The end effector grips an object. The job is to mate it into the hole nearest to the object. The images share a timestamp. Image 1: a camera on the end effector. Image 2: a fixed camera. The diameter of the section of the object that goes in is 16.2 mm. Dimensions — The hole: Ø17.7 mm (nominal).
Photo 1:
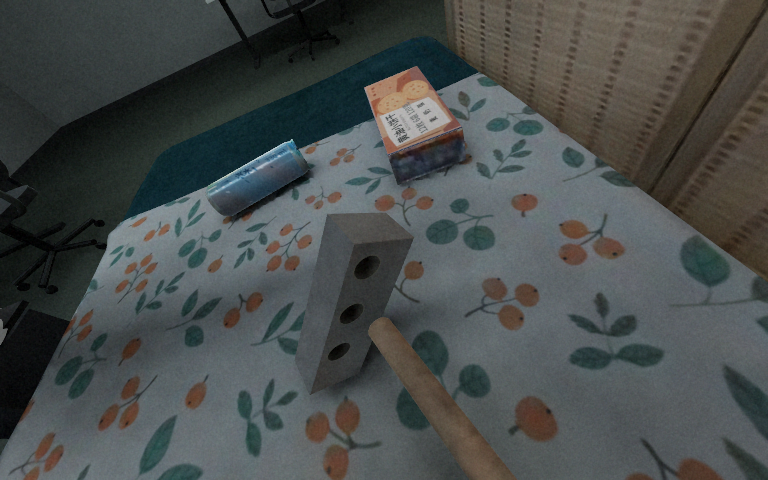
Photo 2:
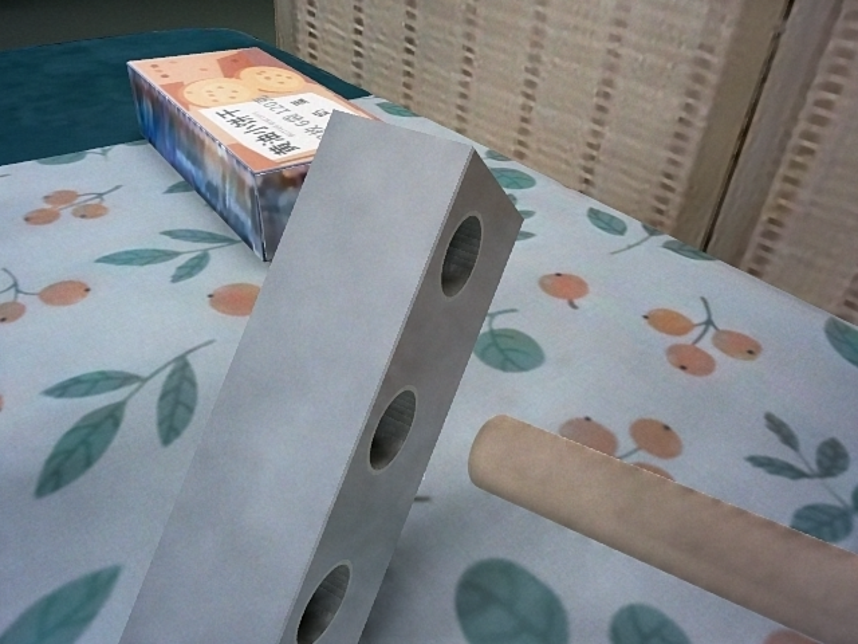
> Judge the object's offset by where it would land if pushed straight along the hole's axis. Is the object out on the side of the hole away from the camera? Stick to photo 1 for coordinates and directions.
Yes

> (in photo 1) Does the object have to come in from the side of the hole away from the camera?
Yes

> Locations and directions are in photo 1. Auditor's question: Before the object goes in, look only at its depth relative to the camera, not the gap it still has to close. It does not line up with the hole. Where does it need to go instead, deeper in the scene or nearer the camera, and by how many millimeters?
Nearer the camera, 2.9 mm

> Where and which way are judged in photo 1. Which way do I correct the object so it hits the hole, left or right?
left

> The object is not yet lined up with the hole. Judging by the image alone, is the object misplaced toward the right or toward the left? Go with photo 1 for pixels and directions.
Toward the right

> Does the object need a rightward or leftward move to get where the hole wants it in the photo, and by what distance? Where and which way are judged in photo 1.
Leftward, 9.1 mm
